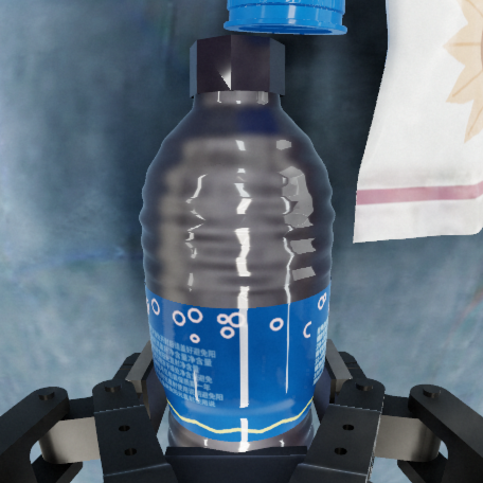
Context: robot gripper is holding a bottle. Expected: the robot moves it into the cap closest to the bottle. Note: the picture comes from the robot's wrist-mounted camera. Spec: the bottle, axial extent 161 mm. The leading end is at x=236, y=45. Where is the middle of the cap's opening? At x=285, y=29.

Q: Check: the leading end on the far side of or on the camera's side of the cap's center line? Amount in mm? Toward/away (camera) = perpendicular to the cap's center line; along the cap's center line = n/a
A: Unclear from this view: probably between 1 mm to the far side and 14 mm to the far side. I'd look again from closer, or from another side.

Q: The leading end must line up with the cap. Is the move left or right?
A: Right

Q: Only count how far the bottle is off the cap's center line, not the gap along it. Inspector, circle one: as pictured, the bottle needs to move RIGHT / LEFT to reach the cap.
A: Right

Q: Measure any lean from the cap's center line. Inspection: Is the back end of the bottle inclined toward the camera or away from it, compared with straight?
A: The back end is inclined 11° toward the camera.

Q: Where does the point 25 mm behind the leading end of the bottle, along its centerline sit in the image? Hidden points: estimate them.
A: x=236, y=131

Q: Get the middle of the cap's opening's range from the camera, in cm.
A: 12.1 cm

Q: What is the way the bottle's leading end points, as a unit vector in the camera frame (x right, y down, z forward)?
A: [0.00, -0.92, -0.39]

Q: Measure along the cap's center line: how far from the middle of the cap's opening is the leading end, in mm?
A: 5 mm

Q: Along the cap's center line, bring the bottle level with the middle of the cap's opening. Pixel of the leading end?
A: x=237, y=29
